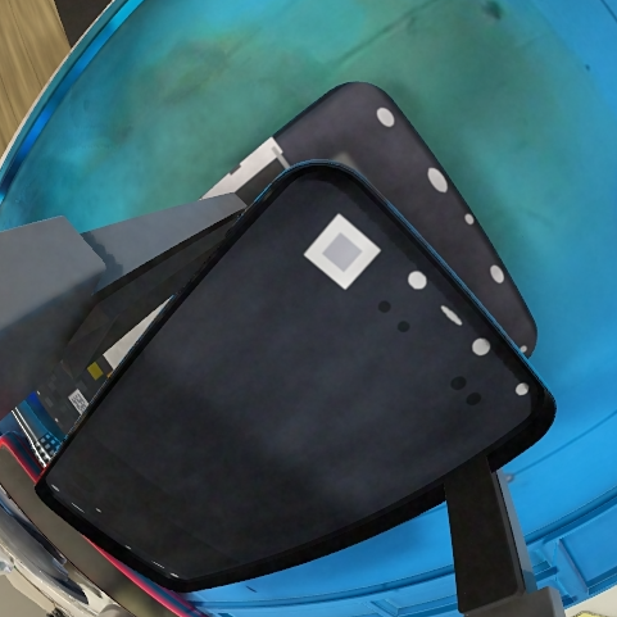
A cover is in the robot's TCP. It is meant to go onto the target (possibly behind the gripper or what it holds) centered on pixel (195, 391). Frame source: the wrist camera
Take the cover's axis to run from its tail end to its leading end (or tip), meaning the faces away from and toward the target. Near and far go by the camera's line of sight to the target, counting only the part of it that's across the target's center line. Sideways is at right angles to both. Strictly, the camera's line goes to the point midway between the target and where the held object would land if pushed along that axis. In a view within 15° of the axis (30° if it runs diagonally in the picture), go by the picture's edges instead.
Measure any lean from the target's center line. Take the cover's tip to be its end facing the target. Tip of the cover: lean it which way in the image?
Right

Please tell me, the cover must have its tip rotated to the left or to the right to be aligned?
To the right.

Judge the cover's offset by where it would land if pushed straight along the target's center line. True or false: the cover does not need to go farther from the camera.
True

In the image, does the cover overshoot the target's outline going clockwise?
No.

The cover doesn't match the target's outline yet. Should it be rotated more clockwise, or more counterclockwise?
It should be rotated more clockwise.

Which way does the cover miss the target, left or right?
right

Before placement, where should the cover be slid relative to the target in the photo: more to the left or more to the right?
It should be slid more to the left.
